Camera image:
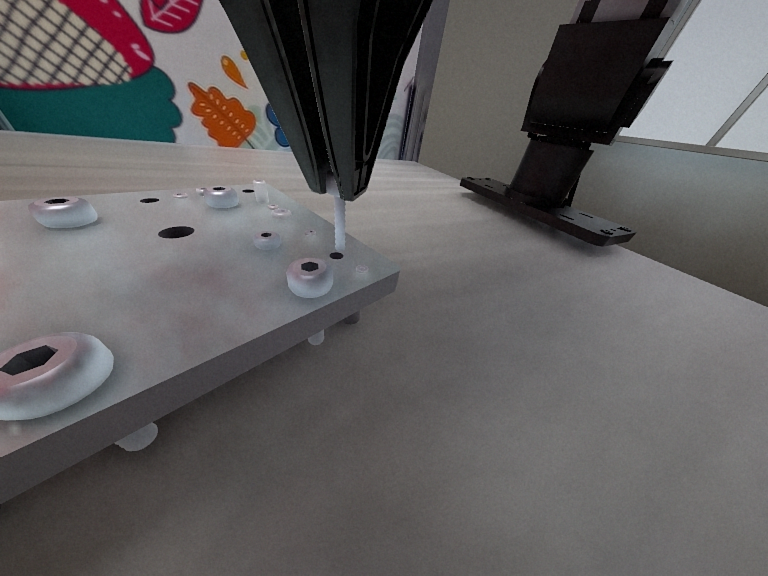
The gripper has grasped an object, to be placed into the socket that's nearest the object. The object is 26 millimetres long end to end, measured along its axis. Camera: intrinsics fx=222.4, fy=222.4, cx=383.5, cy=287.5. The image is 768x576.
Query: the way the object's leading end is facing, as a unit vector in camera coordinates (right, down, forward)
[-0.11, 0.79, 0.60]

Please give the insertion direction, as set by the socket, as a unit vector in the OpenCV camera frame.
[-0.13, 0.78, 0.61]

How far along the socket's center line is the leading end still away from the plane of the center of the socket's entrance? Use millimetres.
1.9 mm

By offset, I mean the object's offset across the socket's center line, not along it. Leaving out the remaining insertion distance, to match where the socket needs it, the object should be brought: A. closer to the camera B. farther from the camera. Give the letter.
A

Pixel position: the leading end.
(340, 249)

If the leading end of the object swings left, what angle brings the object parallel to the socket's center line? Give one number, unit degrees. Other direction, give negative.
1

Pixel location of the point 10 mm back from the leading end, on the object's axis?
(340, 222)

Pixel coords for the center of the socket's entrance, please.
(336, 255)

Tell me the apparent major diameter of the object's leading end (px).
10

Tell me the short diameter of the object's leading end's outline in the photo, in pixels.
5
